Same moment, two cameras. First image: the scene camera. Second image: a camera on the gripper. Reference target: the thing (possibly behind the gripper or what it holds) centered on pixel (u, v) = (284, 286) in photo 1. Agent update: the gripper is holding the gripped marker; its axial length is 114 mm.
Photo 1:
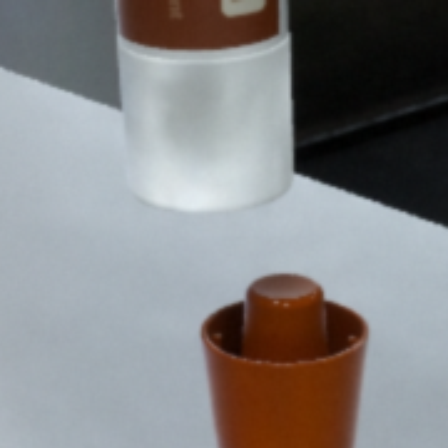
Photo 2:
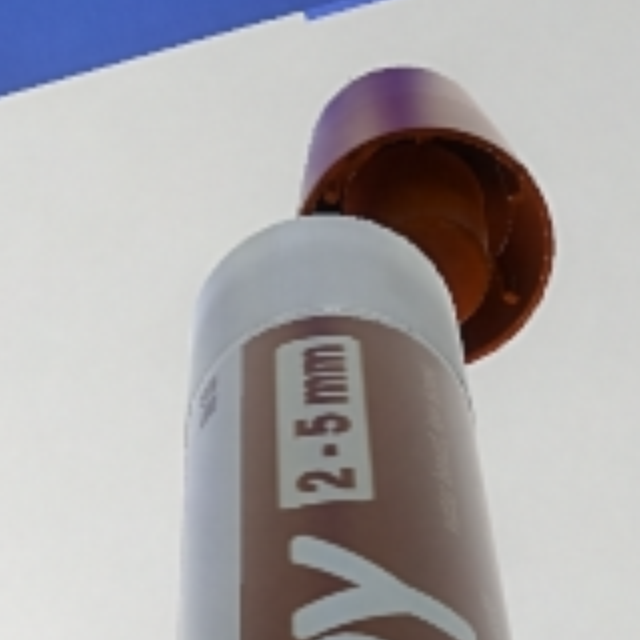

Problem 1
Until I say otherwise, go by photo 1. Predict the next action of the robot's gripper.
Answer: Move the gripped marker 8 mm right and 3 mm away from the camera. Then slide it straight on.
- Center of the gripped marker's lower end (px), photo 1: (210, 183)
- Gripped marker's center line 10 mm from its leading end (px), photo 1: (206, 93)
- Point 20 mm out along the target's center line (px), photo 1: (282, 113)
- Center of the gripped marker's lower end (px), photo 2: (323, 338)
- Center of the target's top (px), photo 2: (429, 279)
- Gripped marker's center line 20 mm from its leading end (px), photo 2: (331, 468)
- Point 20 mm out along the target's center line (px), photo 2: (455, 390)
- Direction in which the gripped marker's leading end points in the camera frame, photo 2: [0.01, -0.44, 0.90]
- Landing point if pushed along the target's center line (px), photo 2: (314, 267)
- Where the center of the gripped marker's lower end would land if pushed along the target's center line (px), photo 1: (214, 297)
